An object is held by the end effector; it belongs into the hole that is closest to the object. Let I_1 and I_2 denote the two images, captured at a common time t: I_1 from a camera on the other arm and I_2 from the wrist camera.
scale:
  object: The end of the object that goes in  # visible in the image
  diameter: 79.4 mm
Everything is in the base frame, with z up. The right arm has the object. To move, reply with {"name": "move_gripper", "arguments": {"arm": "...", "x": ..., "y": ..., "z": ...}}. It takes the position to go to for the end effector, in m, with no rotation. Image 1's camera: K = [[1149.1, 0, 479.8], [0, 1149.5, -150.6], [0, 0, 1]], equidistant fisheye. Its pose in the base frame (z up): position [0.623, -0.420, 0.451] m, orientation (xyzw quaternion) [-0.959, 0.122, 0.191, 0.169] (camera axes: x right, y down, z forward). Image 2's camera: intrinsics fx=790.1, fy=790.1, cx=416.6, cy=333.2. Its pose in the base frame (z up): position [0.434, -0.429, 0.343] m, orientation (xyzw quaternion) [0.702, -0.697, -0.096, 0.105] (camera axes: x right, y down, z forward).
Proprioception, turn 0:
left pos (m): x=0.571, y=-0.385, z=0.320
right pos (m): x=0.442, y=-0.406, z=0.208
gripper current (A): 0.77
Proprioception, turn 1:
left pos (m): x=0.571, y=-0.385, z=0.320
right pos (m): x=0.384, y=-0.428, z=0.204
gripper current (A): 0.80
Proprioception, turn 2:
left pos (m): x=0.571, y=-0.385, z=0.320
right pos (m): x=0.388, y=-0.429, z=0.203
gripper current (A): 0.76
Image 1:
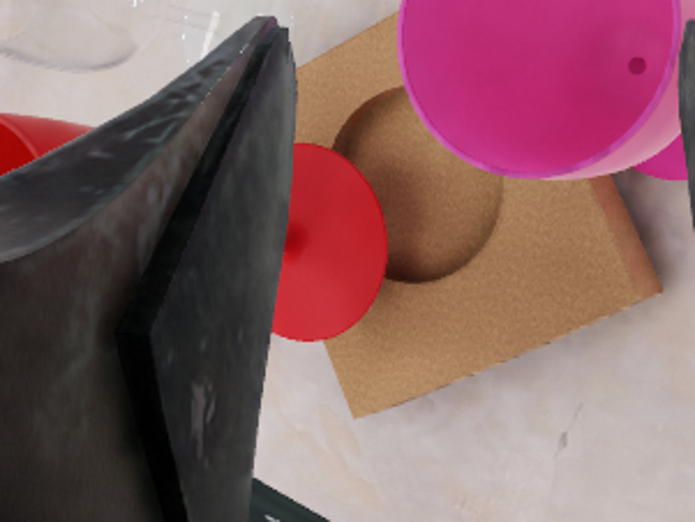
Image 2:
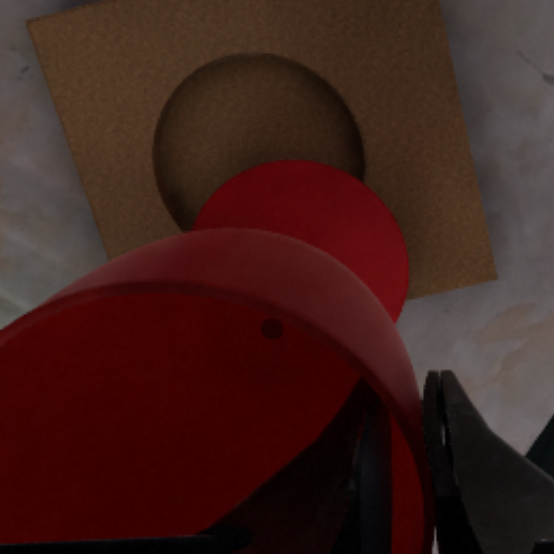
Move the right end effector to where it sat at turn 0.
{"name": "move_gripper", "arguments": {"arm": "right", "x": 0.442, "y": -0.406, "z": 0.208}}
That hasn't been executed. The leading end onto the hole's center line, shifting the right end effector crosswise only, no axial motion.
{"name": "move_gripper", "arguments": {"arm": "right", "x": 0.423, "y": -0.411, "z": 0.203}}
